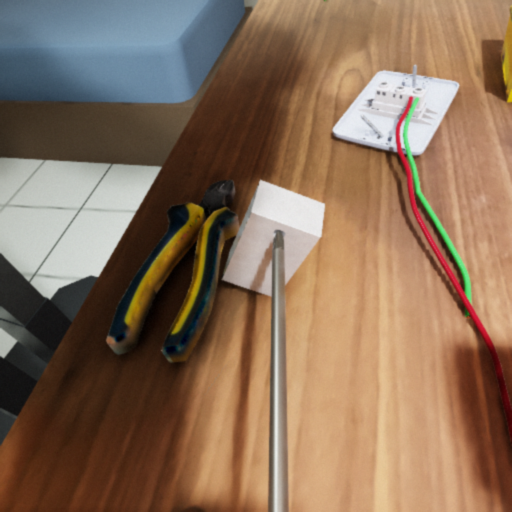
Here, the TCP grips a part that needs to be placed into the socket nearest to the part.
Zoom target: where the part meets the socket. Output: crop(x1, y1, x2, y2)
crop(230, 180, 330, 280)
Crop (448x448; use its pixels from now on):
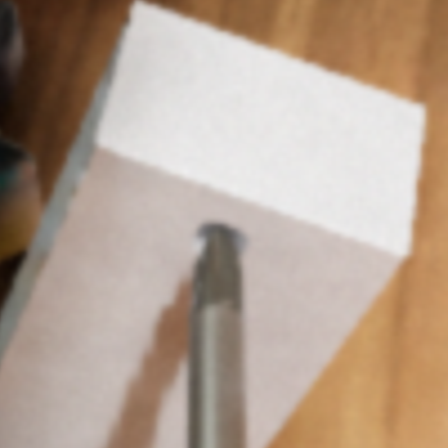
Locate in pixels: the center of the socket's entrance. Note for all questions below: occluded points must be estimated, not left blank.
(220, 242)
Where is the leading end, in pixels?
(217, 231)
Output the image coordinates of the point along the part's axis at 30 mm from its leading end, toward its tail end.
(216, 431)
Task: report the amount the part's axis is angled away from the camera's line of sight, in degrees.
41 degrees
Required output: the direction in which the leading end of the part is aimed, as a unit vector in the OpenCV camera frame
[0.04, -0.71, 0.71]
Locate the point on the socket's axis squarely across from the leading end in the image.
(216, 262)
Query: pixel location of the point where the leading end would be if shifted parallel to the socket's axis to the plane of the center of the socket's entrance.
(221, 211)
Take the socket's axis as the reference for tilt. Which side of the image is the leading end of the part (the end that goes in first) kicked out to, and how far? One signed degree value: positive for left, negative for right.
8°
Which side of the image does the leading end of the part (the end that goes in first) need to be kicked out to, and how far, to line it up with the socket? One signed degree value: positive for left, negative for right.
-8°
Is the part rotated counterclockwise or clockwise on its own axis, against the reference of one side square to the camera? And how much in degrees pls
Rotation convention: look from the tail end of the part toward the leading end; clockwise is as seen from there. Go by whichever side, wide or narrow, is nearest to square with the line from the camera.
Hard to tell from this view: probably between 47 degrees clockwise and 12 degrees clockwise. A closer look or another angle would help.
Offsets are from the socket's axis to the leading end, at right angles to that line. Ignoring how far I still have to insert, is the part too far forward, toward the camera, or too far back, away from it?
It's too far forward.
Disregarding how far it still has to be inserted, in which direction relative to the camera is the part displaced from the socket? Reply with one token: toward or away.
toward
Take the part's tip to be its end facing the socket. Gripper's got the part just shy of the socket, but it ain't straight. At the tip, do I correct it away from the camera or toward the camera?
Toward
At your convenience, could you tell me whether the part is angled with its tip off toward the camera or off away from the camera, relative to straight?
Away
